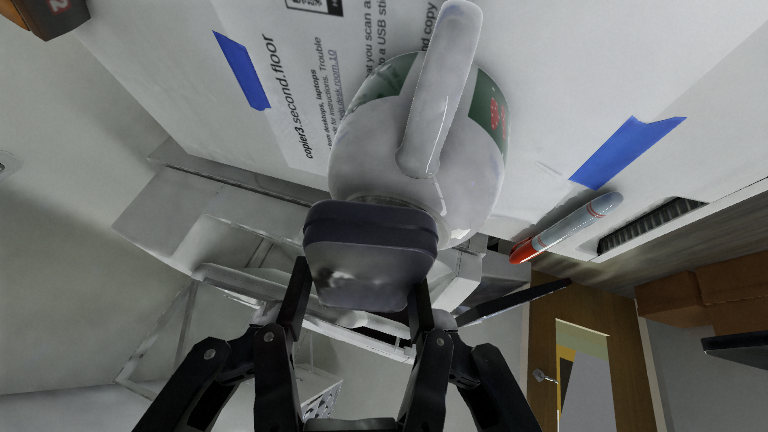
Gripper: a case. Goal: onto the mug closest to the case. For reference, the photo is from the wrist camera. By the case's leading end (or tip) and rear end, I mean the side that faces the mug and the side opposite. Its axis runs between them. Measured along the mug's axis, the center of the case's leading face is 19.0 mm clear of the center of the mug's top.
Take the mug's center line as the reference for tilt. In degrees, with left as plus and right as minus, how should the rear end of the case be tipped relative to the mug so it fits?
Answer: +15°

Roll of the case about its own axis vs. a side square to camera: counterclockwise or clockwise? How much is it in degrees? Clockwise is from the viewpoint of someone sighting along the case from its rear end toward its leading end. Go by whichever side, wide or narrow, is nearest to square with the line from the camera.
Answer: 3° clockwise

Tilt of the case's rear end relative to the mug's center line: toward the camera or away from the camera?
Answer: toward

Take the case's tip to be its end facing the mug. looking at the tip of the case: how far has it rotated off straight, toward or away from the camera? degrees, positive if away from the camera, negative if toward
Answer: +9°

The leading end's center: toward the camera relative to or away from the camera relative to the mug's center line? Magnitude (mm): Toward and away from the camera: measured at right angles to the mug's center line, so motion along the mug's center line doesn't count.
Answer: 4.3 mm away
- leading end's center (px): [368, 253]
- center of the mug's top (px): [393, 228]
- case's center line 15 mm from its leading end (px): [367, 277]
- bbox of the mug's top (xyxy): [343, 194, 449, 253]
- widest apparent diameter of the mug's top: 111 px
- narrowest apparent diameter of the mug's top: 51 px
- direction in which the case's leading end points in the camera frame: [0.02, -0.81, 0.59]
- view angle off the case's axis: 63°
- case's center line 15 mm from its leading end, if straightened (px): [359, 277]
